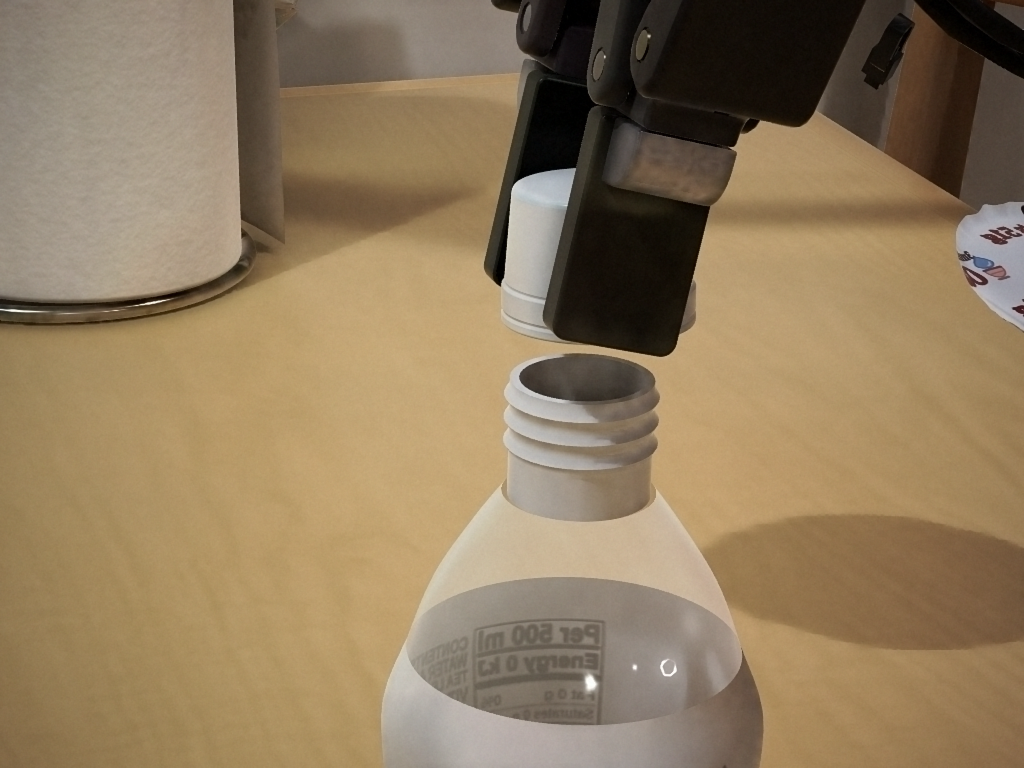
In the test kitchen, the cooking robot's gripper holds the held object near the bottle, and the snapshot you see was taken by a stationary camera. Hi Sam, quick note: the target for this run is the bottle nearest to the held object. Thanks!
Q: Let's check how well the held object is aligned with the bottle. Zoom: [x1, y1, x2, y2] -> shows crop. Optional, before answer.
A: [440, 200, 720, 480]
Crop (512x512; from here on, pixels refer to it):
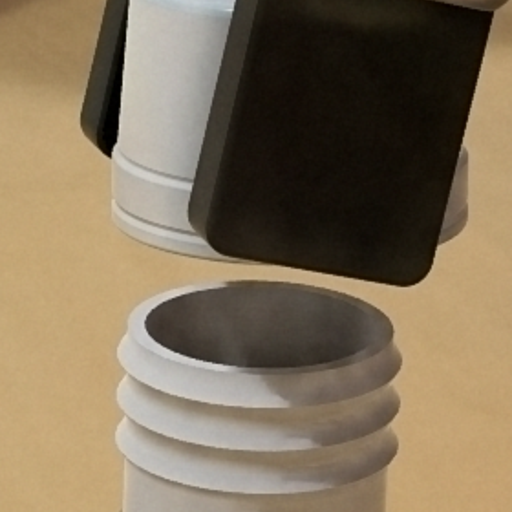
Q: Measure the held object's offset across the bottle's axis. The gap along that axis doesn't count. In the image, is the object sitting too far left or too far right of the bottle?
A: Right
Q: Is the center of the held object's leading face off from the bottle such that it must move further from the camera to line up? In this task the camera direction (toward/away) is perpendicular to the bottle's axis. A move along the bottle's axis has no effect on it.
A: yes
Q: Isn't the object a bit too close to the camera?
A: Yes
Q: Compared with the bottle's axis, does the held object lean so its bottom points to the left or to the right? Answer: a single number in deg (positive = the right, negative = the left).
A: 1
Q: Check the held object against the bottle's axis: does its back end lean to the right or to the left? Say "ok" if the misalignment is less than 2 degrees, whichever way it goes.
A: ok
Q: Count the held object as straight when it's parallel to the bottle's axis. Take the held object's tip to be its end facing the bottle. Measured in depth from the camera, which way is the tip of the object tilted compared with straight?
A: Toward the camera
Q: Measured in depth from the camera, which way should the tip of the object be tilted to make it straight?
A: Away from the camera
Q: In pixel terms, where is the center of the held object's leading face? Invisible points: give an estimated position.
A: (289, 219)
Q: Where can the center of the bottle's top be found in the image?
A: (260, 326)
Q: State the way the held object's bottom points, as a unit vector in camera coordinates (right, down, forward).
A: [0.00, 0.96, 0.28]
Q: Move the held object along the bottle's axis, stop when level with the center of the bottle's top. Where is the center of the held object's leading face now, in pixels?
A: (285, 339)
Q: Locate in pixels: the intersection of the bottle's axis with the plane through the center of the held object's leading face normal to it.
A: (264, 206)
